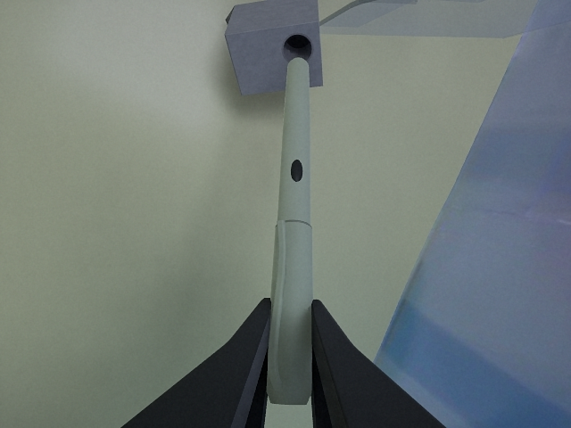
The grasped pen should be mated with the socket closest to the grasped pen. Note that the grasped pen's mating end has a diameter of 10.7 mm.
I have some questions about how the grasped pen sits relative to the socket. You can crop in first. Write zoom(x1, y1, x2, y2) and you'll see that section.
zoom(220, 0, 400, 180)
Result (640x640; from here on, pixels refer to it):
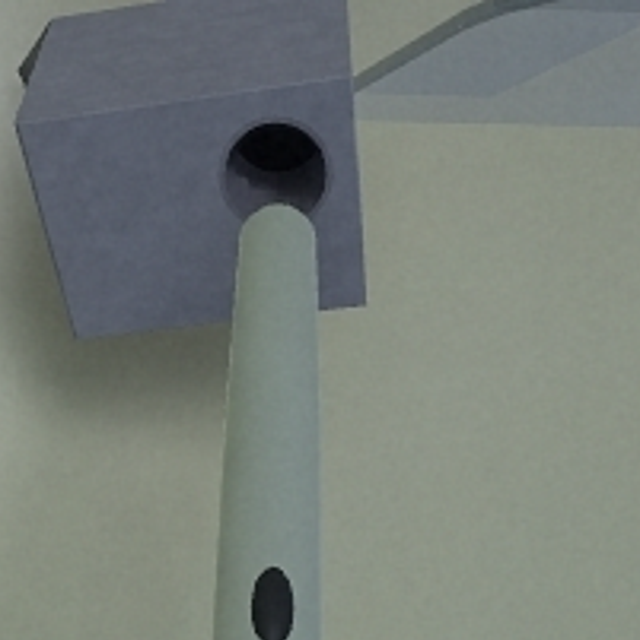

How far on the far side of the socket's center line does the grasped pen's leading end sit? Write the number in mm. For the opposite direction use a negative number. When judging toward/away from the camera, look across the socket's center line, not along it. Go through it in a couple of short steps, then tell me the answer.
Leading end at [278, 228], socket at [275, 175]
Gap along the axis ≈ 27.5 mm
Pushed straight in, it lands at [281, 137]
Its miss has a component of 39.0 px nearer to the camera
Scale that way ≈ 6.86 px/mm
Offset = 39.0 / 6.86 = 5.7 mm
=> -5.7

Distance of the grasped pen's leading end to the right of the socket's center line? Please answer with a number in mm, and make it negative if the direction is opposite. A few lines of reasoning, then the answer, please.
Leading end at [278, 228], socket at [275, 175]
Gap along the axis ≈ 27.5 mm
Pushed straight in, it lands at [281, 137]
Its miss has a component of 4.7 px to the right
Scale that way ≈ 6.72 px/mm
Offset = 4.7 / 6.72 = 0.7 mm
=> 0.7

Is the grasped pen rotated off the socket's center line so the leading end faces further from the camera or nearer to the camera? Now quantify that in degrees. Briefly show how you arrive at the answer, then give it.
If it were straight, the grasped pen would be seen about 27° from end-on
It's seen about 39° from end-on
Its rear end leans 39 - 27 = 12° further from the camera, so its leading end points nearer to the camera
=> 12° nearer
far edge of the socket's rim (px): [273, 226]
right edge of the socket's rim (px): [326, 177]
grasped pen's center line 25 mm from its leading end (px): [273, 368]
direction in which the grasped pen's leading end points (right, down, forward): [0.04, -0.89, 0.45]
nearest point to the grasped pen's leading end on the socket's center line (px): [271, 269]
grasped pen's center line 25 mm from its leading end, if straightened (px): [274, 331]
